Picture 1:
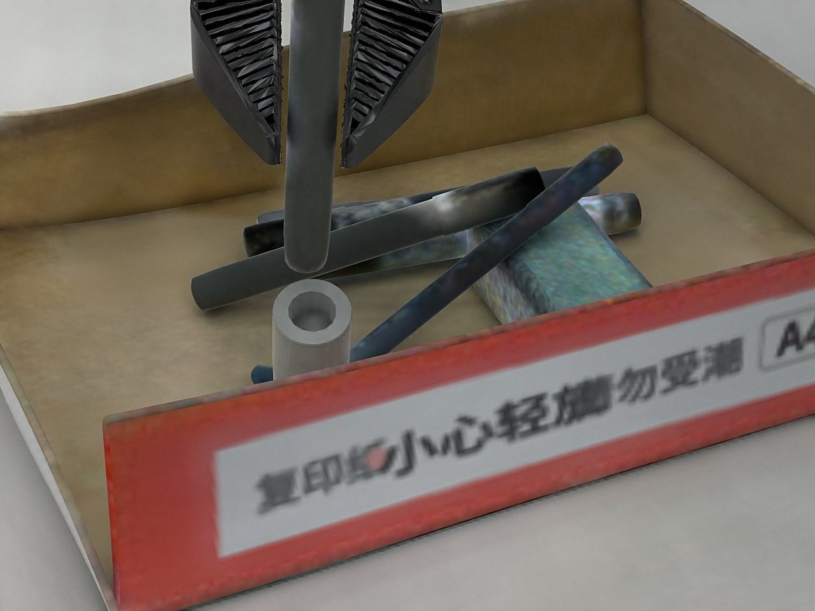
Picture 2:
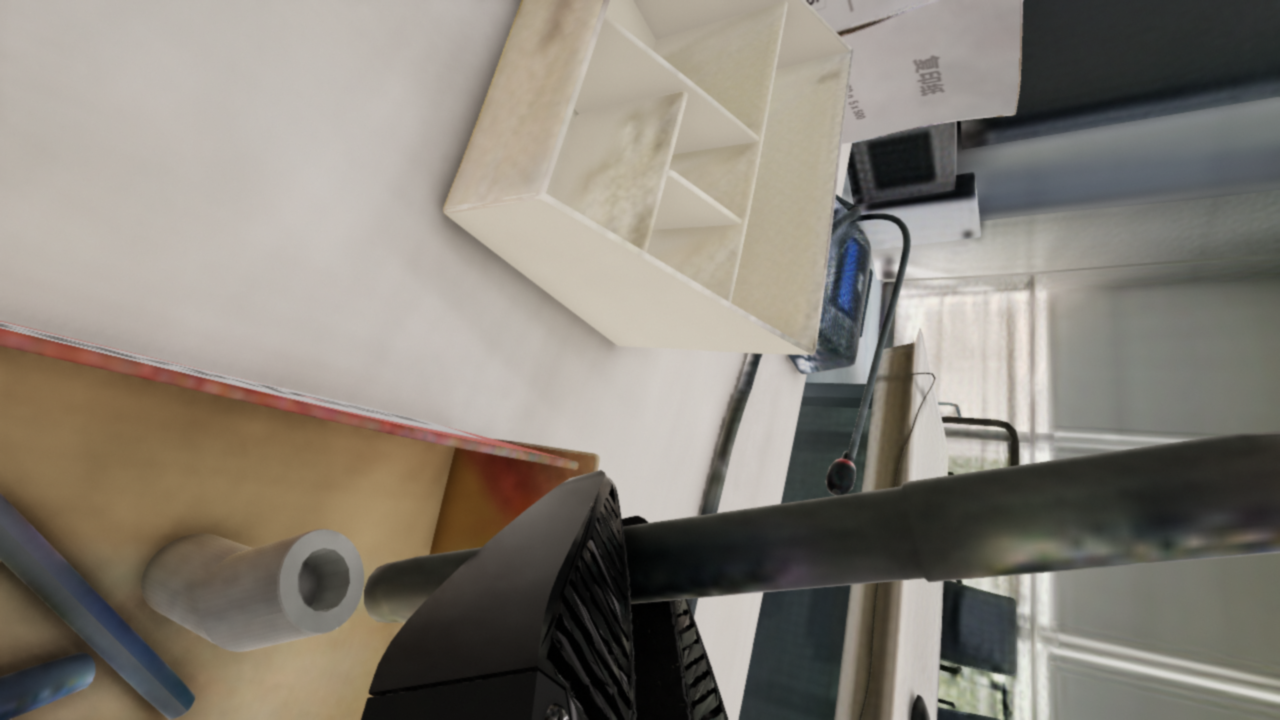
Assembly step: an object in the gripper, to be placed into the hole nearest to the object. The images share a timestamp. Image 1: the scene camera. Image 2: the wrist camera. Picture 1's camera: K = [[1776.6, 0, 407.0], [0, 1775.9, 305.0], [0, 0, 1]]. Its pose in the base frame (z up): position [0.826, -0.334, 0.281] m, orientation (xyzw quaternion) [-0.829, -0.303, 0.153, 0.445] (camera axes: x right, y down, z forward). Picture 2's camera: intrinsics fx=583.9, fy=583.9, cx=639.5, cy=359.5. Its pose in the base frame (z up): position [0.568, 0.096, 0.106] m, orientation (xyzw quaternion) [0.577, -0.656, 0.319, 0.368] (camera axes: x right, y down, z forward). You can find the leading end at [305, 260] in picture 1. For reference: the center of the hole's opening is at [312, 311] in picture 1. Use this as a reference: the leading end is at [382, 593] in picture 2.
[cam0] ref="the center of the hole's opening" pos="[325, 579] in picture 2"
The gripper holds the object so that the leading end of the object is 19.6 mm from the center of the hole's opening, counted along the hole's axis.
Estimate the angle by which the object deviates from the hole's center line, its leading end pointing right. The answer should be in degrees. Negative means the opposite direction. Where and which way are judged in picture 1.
-1
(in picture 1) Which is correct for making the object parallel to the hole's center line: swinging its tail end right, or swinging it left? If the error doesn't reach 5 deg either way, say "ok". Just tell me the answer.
ok
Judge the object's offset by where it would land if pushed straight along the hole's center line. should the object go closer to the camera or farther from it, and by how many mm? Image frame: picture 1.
closer to the camera, 6.3 mm
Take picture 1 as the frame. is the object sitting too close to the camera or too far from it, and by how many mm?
too far from the camera, 6.3 mm
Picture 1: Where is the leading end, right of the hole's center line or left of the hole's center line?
left
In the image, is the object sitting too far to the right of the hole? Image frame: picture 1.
No
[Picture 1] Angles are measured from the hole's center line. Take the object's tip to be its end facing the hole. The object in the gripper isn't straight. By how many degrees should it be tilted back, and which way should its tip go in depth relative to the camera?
6°, tip away from the camera
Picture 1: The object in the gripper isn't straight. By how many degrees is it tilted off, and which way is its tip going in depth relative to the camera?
6°, tip toward the camera
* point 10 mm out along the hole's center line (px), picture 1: [312, 294]
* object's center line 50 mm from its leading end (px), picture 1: [310, 149]
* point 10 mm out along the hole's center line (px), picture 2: [354, 571]
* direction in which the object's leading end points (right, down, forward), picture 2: [-0.89, 0.24, 0.39]
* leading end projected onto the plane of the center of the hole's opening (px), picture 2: [323, 607]
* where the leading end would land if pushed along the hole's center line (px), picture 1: [304, 295]
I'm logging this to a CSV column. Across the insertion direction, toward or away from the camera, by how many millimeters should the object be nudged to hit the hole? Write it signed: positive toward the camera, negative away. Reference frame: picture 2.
-1.4
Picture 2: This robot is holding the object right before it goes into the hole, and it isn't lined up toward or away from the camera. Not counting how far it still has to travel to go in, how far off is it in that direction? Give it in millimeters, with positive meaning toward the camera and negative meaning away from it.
+1.4 mm
